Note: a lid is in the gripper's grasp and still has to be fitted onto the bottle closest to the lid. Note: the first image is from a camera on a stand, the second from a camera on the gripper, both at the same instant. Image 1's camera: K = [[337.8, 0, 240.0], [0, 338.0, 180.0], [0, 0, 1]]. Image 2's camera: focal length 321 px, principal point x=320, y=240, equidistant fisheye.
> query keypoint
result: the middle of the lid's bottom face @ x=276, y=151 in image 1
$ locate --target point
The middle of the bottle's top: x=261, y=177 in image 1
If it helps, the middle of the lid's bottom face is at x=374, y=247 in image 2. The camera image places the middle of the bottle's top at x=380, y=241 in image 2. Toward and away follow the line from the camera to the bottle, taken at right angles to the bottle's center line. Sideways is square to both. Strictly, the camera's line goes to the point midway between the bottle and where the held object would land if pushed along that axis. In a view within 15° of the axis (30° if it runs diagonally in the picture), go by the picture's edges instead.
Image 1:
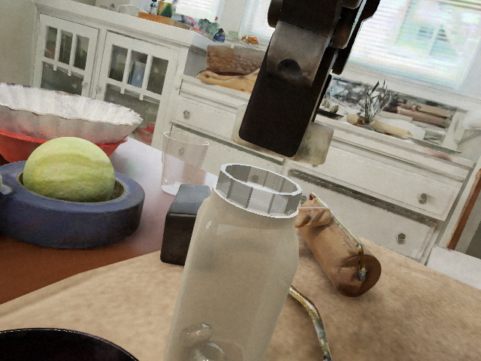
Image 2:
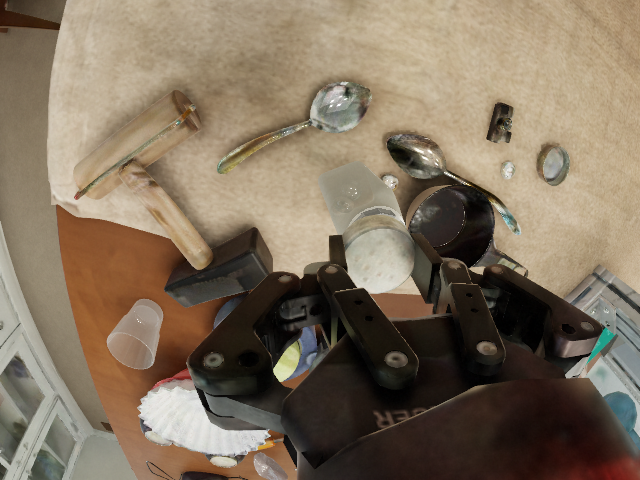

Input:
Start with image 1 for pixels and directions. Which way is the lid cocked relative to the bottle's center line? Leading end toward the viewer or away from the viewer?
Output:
Toward

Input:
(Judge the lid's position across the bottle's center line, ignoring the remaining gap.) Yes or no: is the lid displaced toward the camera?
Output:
No

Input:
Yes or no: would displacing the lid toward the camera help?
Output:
Yes

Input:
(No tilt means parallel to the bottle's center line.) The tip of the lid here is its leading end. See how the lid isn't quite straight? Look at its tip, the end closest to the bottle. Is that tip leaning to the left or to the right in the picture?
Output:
Right

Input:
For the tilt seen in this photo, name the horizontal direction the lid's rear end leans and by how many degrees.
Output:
Left, 2°
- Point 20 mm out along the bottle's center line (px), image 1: x=275, y=130
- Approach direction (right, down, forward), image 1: [-0.26, 0.92, 0.28]
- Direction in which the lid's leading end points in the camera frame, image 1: [-0.24, 0.95, 0.19]
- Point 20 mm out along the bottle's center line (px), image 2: x=389, y=258
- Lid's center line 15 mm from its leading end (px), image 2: x=379, y=262
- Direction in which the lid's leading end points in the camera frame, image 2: [-0.02, -0.48, 0.88]
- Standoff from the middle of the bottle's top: 11.0 mm
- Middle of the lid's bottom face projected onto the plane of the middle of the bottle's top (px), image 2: x=369, y=239
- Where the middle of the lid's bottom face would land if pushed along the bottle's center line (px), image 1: x=268, y=176
